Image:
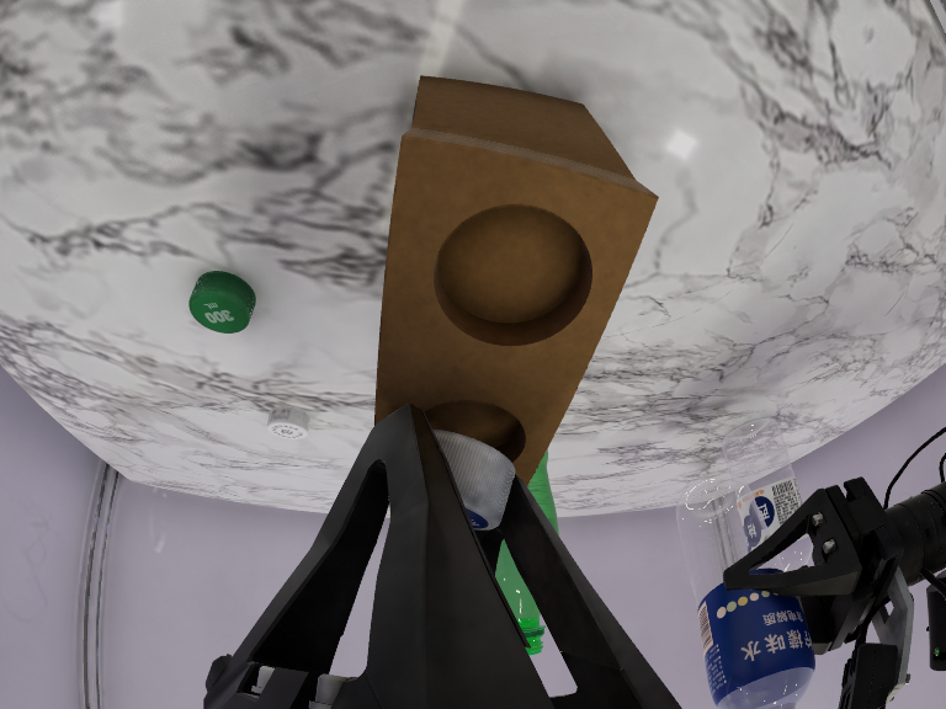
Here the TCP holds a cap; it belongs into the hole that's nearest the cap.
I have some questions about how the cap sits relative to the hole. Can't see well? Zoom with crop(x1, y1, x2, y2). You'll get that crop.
crop(370, 340, 580, 550)
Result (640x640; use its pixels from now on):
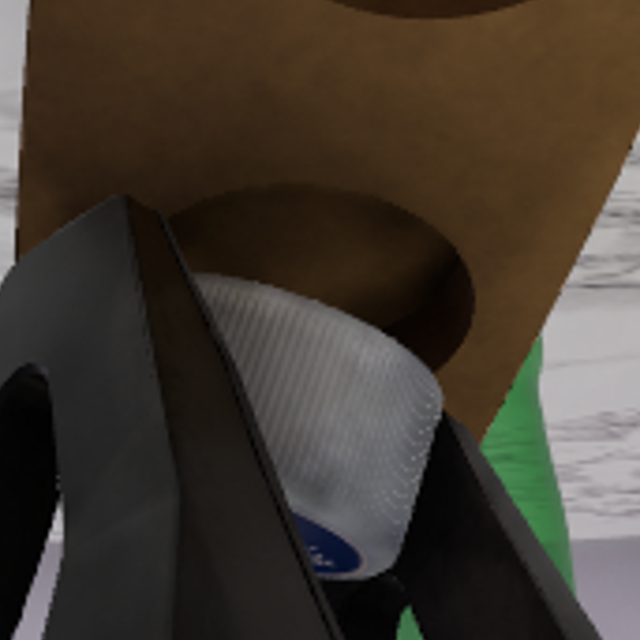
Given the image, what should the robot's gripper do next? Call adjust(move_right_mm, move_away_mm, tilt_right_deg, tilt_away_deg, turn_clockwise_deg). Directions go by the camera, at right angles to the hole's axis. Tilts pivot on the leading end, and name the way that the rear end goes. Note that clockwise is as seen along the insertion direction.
adjust(2.0, 0.3, 15, -16, 0)
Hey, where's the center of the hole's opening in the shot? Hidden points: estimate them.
[296, 311]
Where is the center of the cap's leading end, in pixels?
[272, 360]
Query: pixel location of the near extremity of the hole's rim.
[302, 184]
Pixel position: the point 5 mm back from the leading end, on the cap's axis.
[254, 411]
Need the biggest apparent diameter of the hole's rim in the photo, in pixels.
355 px
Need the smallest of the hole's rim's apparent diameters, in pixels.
228 px
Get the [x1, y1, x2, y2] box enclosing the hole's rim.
[120, 184, 474, 413]
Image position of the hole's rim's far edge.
[292, 413]
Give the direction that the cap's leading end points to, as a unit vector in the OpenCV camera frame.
[0.28, -0.77, 0.58]
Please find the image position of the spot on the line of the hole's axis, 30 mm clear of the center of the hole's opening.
[288, 610]
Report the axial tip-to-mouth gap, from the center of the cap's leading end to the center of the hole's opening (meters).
0.0059 m
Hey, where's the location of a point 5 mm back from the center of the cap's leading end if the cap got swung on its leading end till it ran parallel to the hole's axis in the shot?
[270, 406]
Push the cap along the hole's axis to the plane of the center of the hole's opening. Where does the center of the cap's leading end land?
[274, 308]
